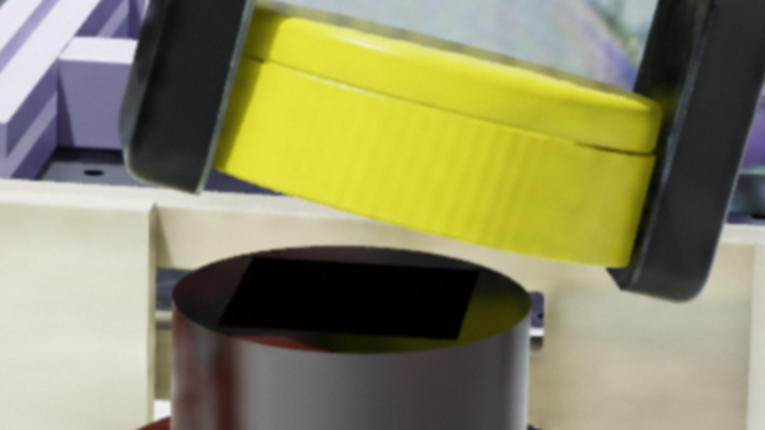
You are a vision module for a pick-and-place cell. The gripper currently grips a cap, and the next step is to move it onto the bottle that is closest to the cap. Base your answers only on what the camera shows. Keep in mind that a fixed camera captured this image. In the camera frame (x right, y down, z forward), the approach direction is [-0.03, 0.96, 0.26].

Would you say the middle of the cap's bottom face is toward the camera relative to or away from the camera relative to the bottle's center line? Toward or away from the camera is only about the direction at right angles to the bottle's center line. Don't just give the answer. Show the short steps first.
Lower end at (410, 208), bottle at (351, 297)
Gap along the axis ≈ 9.0 mm
Pushed straight on, it lands at (407, 305)
Its miss has a component of 6.6 px toward the camera
Scale that way ≈ 3.39 px/mm
Offset = 6.6 / 3.39 = 1.9 mm
Answer: toward
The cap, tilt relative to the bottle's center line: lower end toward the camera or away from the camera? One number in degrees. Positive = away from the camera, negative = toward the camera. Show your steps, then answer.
If it were straight, the cap would be seen about 74° from end-on
It's seen about 85° from end-on
Its top leans 85 - 74 = 11° away from the camera, so its lower end points toward the camera
Answer: -11
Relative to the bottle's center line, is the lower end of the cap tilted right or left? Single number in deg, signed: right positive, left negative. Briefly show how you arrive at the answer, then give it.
Lower end at (410, 208)
10 mm back along its center line: (438, 98)
If it were straight, that would be at (413, 98)
The difference has a component of 25.0 px right
At about 11.4 px/mm, that's 25.0 / 11.4 = 2.2 mm
Its top leans asin(2.2 / 10) = 13° that way, so its lower end points left
Answer: -13
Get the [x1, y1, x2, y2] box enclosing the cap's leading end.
[189, 150, 629, 268]
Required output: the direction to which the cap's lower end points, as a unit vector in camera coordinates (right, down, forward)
[-0.25, 0.97, 0.07]
